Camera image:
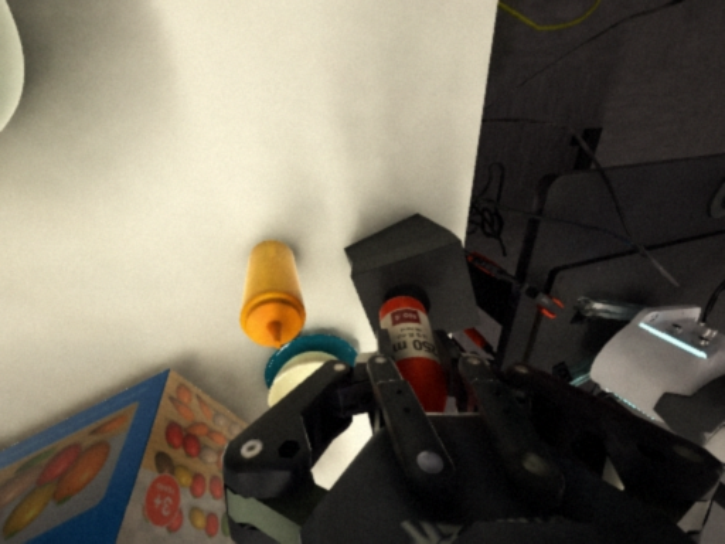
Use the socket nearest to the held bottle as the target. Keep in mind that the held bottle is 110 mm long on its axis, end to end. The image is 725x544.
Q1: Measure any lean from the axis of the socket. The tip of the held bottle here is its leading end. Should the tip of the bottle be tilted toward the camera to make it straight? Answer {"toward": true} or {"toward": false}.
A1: {"toward": false}
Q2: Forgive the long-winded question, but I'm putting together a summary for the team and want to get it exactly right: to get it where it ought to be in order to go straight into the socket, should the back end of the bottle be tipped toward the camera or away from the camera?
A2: Toward
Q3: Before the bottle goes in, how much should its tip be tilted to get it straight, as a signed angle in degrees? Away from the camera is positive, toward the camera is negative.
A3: +12°
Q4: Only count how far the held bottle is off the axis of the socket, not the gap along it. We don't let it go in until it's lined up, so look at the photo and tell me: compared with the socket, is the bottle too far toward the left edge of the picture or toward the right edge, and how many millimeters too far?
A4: Toward the left edge, 4 mm
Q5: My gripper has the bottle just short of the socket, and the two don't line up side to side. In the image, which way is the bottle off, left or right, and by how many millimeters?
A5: Left, 4 mm
